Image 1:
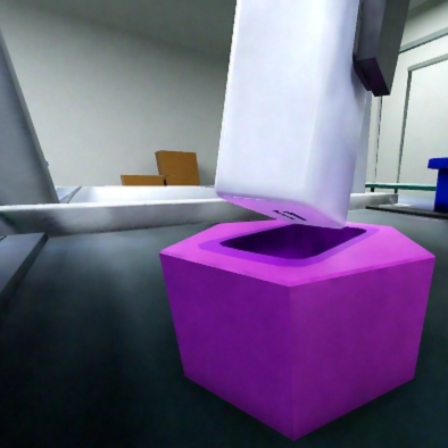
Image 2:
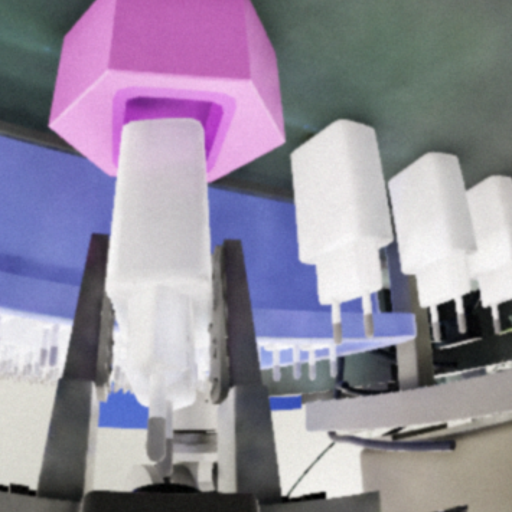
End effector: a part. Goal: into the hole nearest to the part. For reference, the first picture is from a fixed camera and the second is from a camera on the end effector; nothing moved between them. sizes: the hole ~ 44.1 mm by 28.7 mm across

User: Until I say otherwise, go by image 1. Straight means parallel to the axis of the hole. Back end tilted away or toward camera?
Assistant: away
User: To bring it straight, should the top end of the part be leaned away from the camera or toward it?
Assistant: Lean it 15 degrees toward the camera.
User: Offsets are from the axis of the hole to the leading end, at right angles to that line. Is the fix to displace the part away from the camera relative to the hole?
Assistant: Yes
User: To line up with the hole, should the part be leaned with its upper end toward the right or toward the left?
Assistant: Its upper end should be leaned toward the left.
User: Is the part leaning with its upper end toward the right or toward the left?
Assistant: Its upper end is leaning toward the right.
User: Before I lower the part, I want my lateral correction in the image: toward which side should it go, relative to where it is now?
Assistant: The right.
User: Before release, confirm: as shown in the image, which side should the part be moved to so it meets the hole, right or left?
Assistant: Right
